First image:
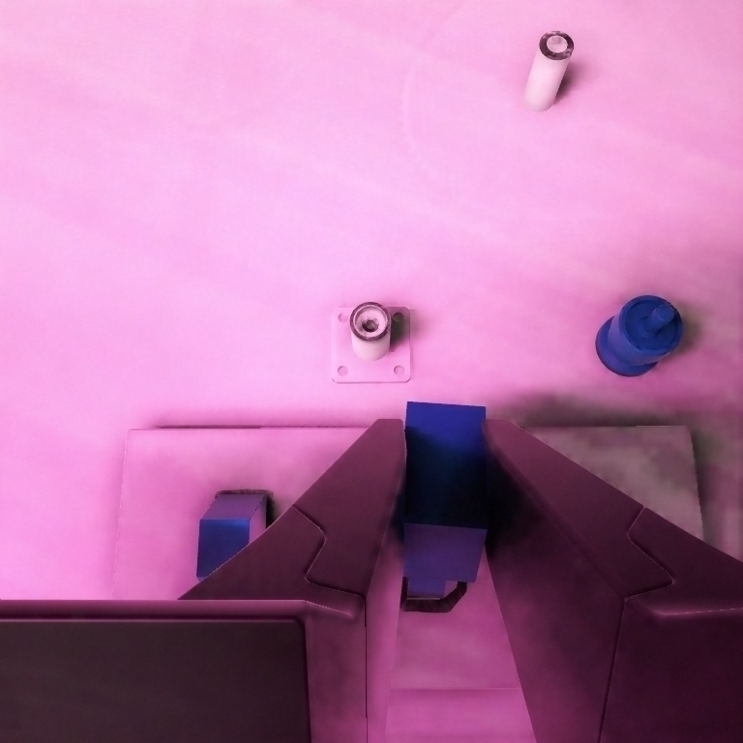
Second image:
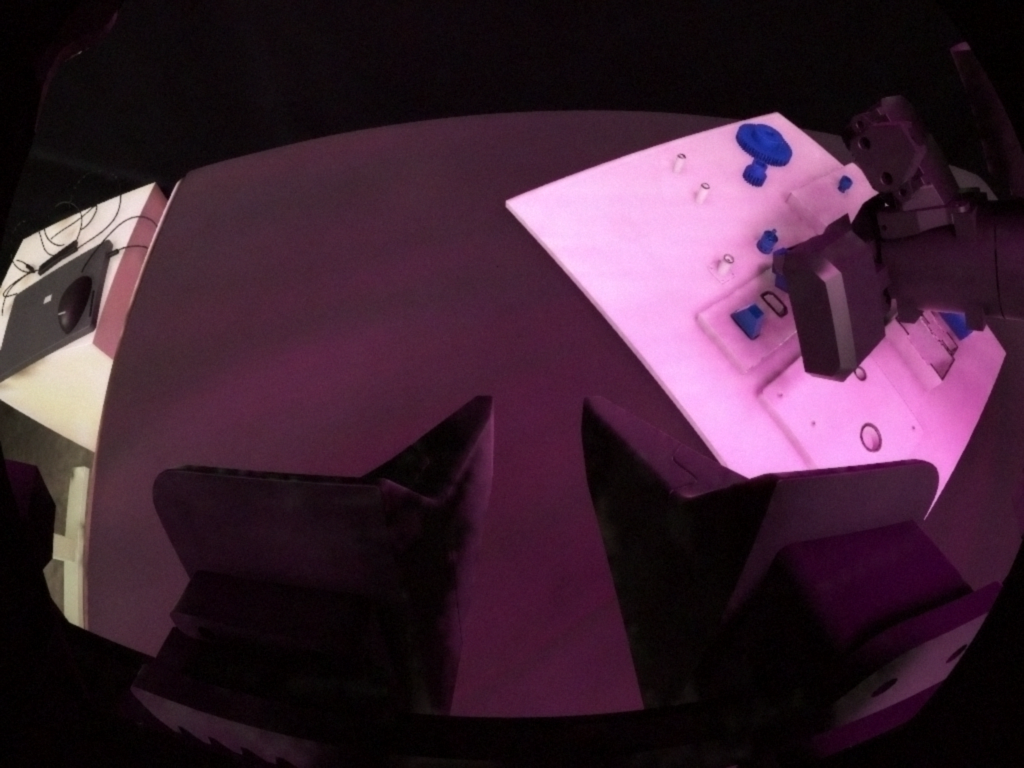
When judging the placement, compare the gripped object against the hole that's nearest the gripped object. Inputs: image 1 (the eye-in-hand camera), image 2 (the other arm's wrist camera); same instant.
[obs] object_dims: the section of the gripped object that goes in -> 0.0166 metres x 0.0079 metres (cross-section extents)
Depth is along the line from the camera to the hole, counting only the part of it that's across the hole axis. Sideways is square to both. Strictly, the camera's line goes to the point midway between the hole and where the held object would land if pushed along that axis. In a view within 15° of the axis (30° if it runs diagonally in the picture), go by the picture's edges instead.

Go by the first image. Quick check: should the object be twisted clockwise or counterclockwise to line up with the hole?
counterclockwise

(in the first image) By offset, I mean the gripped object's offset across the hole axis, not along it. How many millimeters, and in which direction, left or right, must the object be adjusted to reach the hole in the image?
1 mm, right

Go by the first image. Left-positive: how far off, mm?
1 mm

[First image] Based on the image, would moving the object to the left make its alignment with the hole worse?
Yes

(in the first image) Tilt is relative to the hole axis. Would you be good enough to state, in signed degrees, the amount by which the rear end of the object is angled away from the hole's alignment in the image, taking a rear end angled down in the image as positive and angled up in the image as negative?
-27°

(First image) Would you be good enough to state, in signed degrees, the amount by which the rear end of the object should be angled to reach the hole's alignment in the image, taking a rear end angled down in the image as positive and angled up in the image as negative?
+27°
